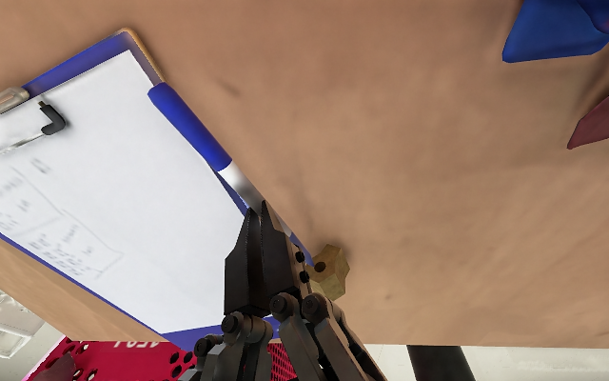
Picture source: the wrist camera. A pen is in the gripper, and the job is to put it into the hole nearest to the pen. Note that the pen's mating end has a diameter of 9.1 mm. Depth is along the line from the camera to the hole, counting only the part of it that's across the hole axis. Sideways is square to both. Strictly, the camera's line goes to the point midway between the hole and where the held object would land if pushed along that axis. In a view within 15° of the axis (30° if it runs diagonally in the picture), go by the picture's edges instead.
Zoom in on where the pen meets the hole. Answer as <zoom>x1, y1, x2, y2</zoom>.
<zoom>250, 210, 350, 310</zoom>
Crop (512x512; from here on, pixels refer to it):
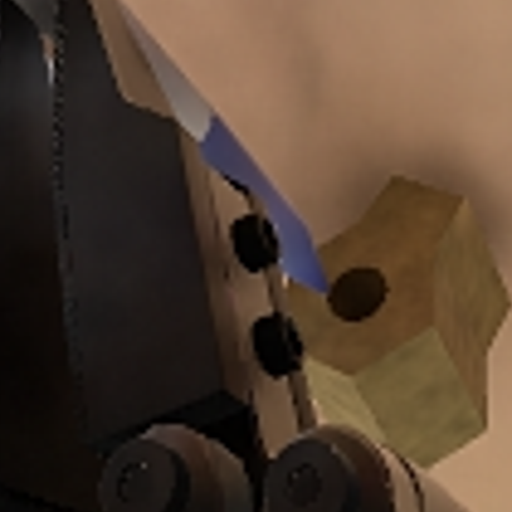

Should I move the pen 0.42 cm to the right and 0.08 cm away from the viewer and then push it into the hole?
No. Swing the pen's tail end 7.1° to the right and 3.6° away from the viewer, pivoting on its leading end. Then make that move, and push it straight in.

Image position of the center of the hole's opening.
(357, 293)

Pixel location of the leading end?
(325, 290)

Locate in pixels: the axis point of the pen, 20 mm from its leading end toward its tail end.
(269, 227)

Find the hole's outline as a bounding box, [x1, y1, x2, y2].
[327, 266, 388, 321]

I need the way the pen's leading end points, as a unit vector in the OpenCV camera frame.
[0.44, 0.66, 0.61]

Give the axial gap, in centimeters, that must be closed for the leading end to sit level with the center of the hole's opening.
0.57 cm

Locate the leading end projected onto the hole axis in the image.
(346, 273)

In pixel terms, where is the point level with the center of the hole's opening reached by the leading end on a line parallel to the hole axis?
(337, 310)
